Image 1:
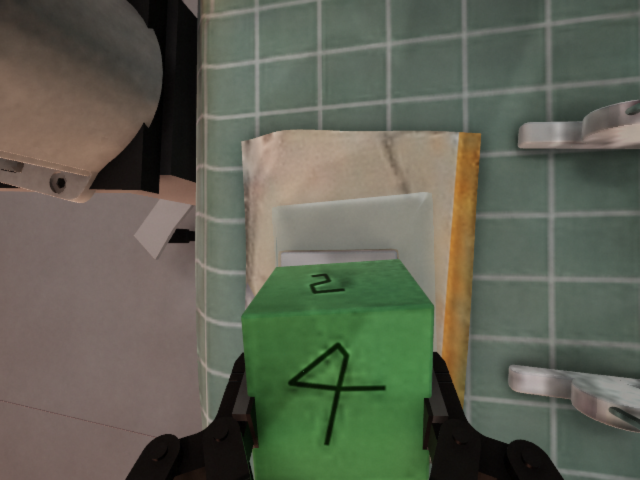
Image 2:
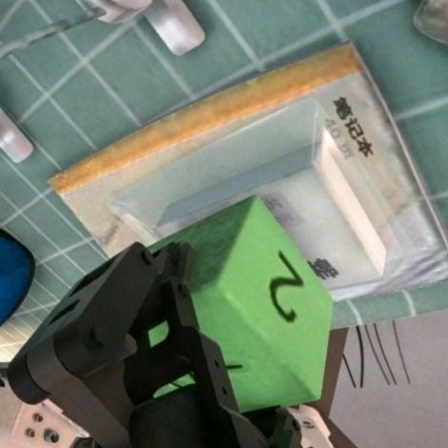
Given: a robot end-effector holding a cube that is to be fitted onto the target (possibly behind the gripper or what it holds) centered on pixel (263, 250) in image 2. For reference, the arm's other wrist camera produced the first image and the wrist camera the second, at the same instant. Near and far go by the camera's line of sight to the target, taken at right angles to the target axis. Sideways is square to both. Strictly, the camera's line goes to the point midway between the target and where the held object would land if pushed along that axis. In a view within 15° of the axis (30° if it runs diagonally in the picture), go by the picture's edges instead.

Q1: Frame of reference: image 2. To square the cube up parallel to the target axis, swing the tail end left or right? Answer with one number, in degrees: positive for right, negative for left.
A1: -1
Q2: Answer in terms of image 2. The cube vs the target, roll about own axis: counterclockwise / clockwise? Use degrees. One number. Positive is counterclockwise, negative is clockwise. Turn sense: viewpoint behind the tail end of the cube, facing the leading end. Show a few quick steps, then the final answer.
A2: Across its leading end, its midline runs from [197, 220] to [270, 320]
Matched to the target, that would run from [196, 221] to [271, 319]
So it's rolled about 1° clockwise
So: -1
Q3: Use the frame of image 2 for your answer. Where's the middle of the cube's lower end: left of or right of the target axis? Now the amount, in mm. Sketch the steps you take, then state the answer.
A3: Leading end at [236, 273], target at [263, 250]
Gap along the axis ≈ 15.0 mm
Pushed straight on, it lands at [245, 251]
Its miss has a component of 17.0 px left
Scale that way ≈ 1.95 px/mm
Offset = 17.0 / 1.95 = 8.7 mm
So: 8.7 mm left
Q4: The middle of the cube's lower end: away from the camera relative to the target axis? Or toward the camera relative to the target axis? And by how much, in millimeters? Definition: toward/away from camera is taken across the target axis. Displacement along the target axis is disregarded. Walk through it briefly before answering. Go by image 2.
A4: Image 2: leading end at [236, 273], target at [263, 250]
Image 1: leading end at [338, 324], target at [338, 335]
Let g be the gap along the axis, d the offset away from image 2's camera, and s the offset to the right in image 2
s ≈ -8.7 mm
In image 2 it looks 15.3 mm out along the axis: 0.77 g + 0.64 d + 0.02 s = 15.3
In image 1 it looks -2.7 mm across the axis (right is positive): -0.94 d - 0.35 s = -2.7
Solving: g = 15.0 mm, d = 6.1 mm
So: 6.1 mm away
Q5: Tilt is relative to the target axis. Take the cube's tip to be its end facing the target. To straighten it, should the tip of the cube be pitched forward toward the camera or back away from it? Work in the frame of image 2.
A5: The tip should be pitched forward toward the camera.
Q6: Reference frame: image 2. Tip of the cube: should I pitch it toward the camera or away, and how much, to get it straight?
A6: Toward, 14°
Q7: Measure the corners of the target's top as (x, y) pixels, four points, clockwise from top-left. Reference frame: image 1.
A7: [273, 245], [403, 241], [409, 434], [277, 421]
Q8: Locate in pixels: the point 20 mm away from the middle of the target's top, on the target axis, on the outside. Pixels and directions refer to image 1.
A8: [332, 345]
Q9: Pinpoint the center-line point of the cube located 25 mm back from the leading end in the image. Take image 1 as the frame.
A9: [338, 348]
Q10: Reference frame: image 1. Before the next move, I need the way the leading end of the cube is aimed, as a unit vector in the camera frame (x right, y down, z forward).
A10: [0.06, -0.19, 0.98]
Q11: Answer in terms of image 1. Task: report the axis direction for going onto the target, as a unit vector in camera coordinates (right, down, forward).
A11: [0.21, 0.01, 0.98]
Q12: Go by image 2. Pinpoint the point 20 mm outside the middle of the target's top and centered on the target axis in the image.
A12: [252, 280]
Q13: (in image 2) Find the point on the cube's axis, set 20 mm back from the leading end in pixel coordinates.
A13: [226, 299]
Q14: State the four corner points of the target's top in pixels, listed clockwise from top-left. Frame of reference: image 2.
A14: [143, 226], [315, 155], [397, 279], [230, 312]
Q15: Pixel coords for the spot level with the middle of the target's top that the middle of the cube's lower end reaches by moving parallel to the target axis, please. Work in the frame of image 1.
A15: [342, 318]
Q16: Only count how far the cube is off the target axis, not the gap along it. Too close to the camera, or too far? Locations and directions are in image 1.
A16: Too close.
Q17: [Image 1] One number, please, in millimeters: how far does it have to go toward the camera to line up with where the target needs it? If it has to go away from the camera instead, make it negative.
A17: -10.2 mm
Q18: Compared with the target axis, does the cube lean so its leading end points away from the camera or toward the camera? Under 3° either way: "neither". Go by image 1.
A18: Toward
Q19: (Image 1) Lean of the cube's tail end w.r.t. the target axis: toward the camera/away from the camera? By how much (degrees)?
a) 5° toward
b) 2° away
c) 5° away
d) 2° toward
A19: c
